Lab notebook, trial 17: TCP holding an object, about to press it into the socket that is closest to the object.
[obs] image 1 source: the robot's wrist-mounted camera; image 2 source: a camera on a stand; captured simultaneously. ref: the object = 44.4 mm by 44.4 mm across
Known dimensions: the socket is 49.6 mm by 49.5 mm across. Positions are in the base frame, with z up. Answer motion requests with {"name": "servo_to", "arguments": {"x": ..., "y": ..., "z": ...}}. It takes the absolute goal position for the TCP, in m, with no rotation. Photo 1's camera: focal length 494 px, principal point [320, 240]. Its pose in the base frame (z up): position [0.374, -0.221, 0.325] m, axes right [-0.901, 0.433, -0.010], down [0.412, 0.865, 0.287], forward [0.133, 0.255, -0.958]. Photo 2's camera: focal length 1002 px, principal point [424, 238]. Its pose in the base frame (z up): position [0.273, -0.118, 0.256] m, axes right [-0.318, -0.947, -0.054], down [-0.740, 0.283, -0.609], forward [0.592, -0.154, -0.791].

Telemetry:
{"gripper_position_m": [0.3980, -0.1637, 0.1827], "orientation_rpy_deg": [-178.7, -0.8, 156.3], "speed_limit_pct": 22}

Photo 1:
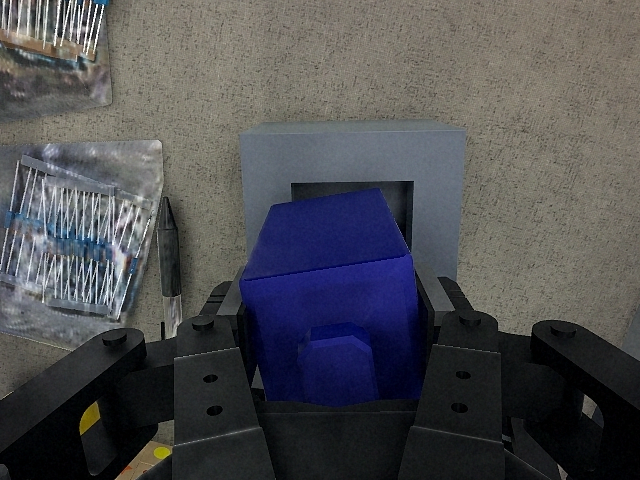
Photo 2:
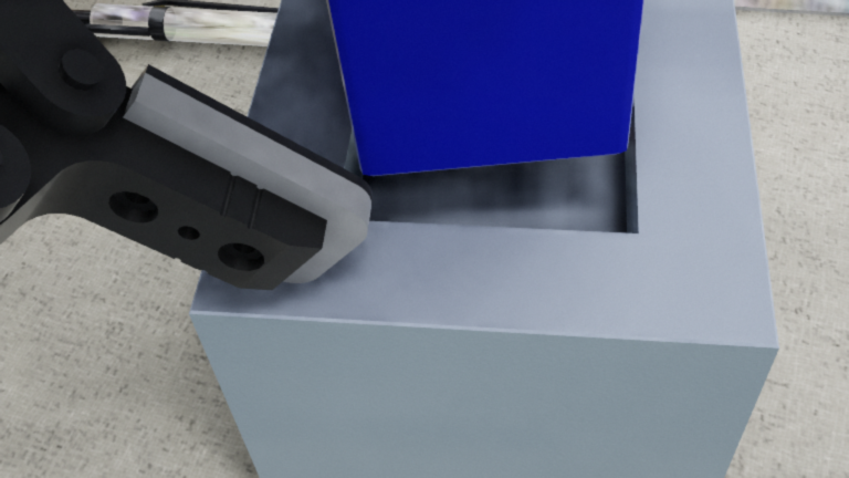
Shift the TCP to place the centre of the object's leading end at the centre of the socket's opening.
{"name": "servo_to", "arguments": {"x": 0.3900, "y": -0.1624, "z": 0.1803}}
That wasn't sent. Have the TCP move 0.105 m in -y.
{"name": "servo_to", "arguments": {"x": 0.3980, "y": -0.2687, "z": 0.1827}}
